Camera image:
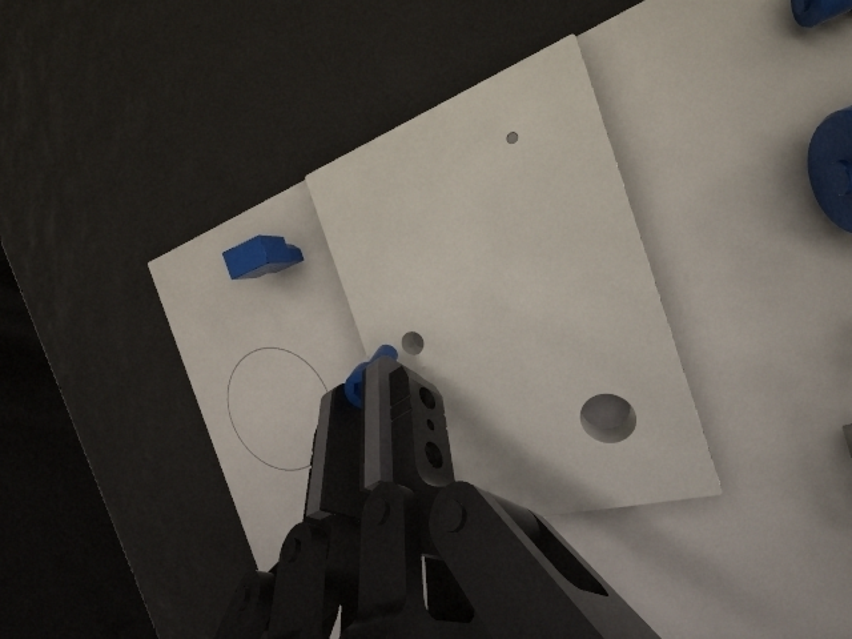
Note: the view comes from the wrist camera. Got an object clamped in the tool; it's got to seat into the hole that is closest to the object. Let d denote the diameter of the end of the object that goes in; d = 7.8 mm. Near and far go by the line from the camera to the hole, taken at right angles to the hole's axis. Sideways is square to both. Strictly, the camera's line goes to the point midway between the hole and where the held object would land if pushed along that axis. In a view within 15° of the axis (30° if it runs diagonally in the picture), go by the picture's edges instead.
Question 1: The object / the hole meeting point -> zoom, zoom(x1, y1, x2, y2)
zoom(320, 270, 460, 410)
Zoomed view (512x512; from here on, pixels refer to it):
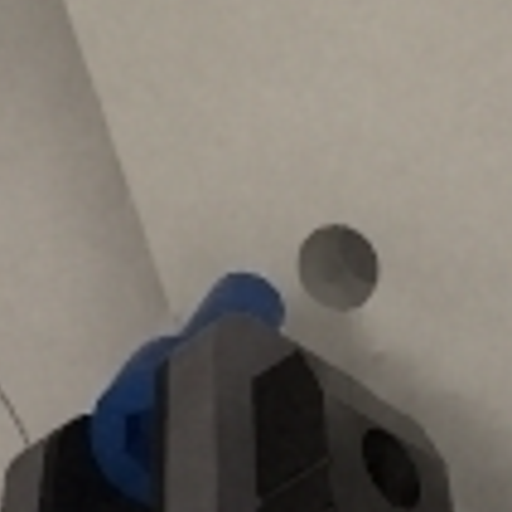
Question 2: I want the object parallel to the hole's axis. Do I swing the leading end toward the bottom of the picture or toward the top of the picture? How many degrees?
Hard to tell from this view: probably between 8.0 degrees down and 45.0 degrees down. A closer look or another angle would help.
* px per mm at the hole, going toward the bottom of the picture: 9.7
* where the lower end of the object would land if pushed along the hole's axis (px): (295, 280)
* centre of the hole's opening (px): (337, 268)
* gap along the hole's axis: 12.3 mm
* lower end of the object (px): (247, 307)
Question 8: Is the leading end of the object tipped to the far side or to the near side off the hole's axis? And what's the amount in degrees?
Unclear from this view: probably between 23.0 degrees to the near side and 14.0 degrees to the far side. I'd look again from closer, or from another side.
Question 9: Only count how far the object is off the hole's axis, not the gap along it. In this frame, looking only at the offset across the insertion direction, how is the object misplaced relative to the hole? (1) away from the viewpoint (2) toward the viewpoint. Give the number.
1
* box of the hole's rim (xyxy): [297, 227, 377, 310]
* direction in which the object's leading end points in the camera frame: [0.17, -0.33, 0.93]
